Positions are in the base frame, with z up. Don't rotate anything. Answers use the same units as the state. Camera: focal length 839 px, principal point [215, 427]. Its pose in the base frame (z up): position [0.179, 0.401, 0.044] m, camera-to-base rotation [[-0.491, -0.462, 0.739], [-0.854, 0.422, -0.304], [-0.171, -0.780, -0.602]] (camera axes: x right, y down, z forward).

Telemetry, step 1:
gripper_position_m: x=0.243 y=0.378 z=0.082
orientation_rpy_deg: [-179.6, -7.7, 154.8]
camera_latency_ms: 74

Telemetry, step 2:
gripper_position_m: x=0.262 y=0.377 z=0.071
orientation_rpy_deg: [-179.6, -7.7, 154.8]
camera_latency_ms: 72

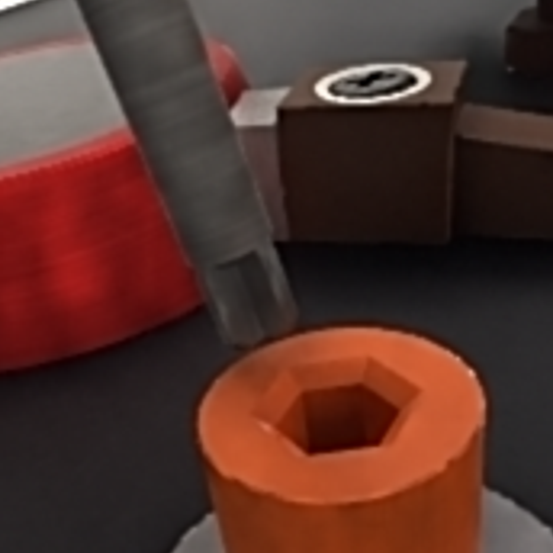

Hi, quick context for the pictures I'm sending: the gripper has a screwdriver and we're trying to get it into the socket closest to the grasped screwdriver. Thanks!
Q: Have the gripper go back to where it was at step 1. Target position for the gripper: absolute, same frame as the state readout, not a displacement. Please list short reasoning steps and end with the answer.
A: Now at x=0.262 y=0.377 z=0.071
Move by x=-0.019 y=0.001 z=0.011
x: 0.262 - 0.019 = 0.243
y: 0.377 + 0.001 = 0.378
z: 0.071 + 0.011 = 0.082
Final answer: x=0.243 y=0.378 z=0.082
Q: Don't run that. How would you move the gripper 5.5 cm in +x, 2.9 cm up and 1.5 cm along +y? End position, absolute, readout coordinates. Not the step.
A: x=0.317 y=0.392 z=0.100
